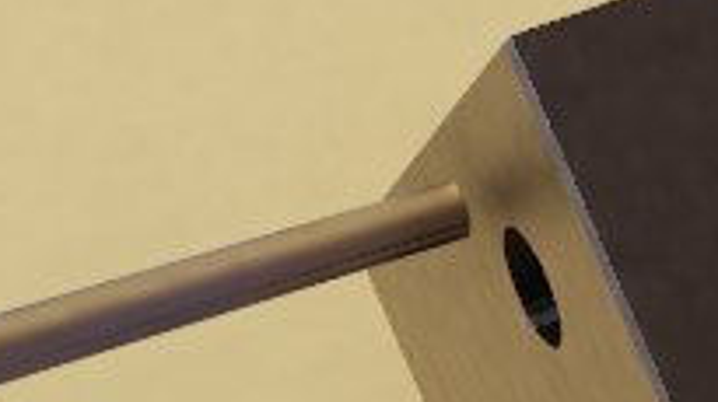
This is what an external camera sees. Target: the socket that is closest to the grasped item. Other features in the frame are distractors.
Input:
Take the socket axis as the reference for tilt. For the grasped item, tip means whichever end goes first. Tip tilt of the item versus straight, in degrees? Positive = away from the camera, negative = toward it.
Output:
+3°
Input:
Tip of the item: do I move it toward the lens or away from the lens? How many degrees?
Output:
Toward the lens, 3°
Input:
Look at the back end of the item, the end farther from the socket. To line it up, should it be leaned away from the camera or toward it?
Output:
Away
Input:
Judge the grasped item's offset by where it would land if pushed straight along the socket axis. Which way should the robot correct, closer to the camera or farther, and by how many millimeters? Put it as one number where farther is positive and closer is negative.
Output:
-4.3 mm
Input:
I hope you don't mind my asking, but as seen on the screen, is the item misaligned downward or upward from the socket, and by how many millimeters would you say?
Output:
Upward, 6.6 mm
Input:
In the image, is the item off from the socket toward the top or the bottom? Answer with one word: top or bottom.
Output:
top
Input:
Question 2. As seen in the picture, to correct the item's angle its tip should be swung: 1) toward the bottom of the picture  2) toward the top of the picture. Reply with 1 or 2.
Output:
2
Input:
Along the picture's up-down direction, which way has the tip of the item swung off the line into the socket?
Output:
Downward
